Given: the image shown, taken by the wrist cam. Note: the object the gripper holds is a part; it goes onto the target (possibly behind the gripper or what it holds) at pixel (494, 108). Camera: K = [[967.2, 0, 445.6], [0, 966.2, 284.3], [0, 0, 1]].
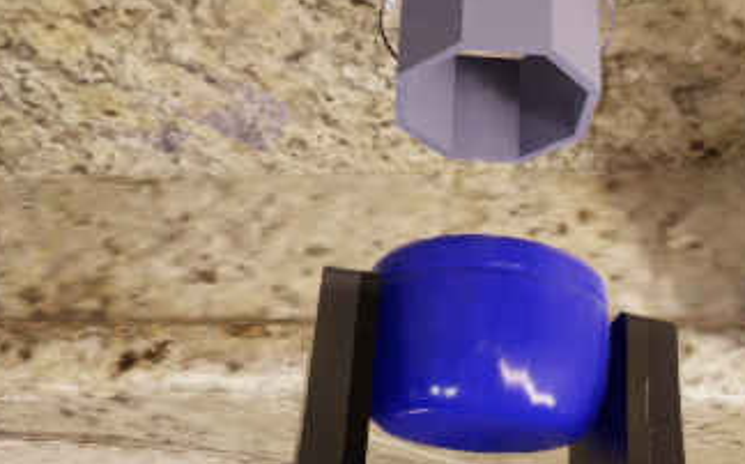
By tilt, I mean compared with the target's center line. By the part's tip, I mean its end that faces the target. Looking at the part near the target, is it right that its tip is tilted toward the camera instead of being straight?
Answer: Yes
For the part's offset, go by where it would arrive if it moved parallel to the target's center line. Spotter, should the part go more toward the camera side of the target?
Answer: Yes
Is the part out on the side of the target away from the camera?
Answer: Yes
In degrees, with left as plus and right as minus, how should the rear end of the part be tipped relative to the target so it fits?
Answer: -2°
